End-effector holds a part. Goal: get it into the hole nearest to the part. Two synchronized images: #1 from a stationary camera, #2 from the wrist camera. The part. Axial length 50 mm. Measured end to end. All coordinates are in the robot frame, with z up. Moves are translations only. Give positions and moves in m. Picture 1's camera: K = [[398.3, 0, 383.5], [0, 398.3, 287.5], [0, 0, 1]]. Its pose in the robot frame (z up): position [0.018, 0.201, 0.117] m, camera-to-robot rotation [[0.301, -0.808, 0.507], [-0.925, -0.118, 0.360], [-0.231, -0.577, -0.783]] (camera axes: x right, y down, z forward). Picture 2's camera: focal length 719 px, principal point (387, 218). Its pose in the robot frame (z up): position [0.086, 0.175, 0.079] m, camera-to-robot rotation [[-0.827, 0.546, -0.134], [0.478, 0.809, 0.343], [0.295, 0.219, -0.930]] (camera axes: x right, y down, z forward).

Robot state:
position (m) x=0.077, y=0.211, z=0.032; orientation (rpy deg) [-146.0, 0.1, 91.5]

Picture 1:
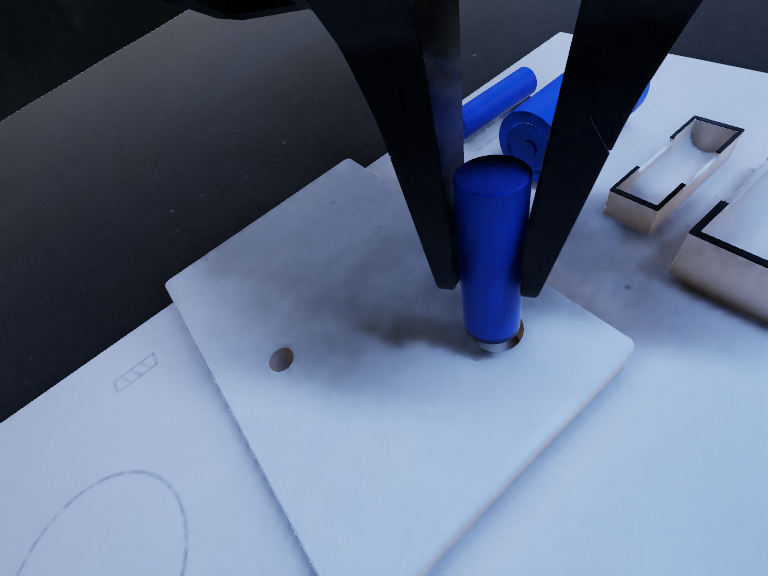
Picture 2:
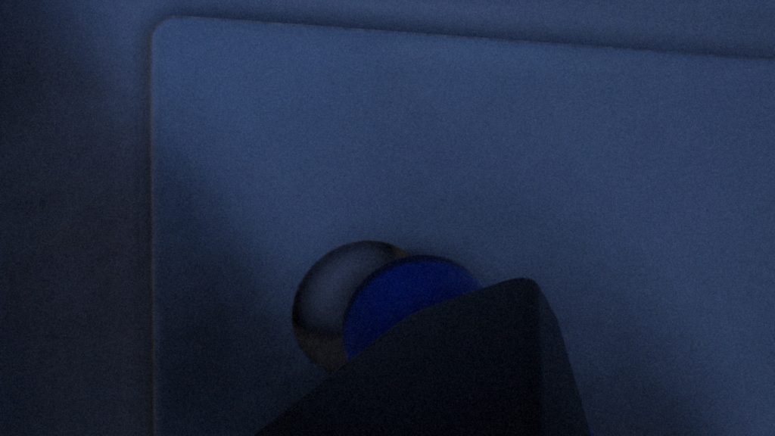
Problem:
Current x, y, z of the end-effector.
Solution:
x=0.077, y=0.211, z=0.032
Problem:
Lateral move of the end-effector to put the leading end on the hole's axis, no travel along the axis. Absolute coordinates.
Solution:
x=0.081, y=0.210, z=0.032
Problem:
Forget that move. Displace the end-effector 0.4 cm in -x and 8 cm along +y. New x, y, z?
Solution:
x=0.073, y=0.291, z=0.032
